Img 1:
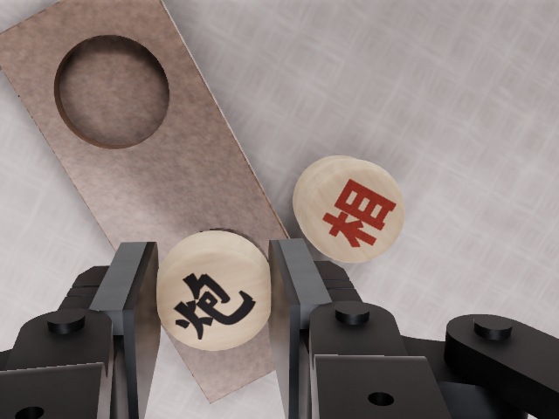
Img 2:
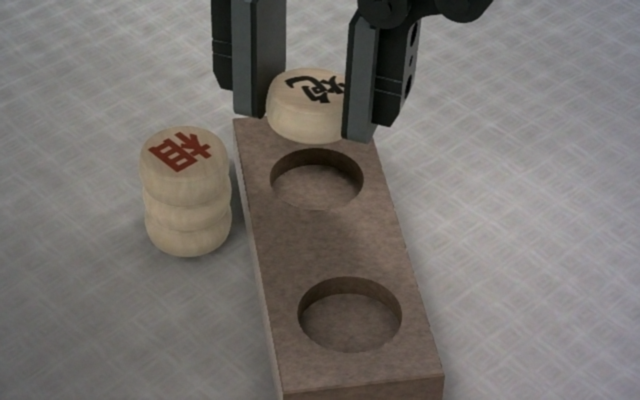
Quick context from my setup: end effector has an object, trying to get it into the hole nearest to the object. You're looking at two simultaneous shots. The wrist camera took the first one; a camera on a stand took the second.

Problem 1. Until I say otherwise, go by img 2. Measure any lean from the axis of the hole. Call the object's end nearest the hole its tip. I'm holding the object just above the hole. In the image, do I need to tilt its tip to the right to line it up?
Yes
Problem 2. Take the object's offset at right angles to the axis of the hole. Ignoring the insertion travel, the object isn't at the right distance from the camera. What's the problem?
It's too close to the camera.
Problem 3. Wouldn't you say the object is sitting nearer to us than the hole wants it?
Yes
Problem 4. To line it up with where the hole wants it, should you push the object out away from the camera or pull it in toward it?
Push out
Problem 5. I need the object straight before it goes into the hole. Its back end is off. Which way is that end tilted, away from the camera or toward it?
Away from the camera.
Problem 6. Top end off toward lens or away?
away
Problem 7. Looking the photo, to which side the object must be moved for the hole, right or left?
Right
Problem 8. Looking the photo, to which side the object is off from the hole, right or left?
Left
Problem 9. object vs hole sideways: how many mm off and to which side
2 mm, left
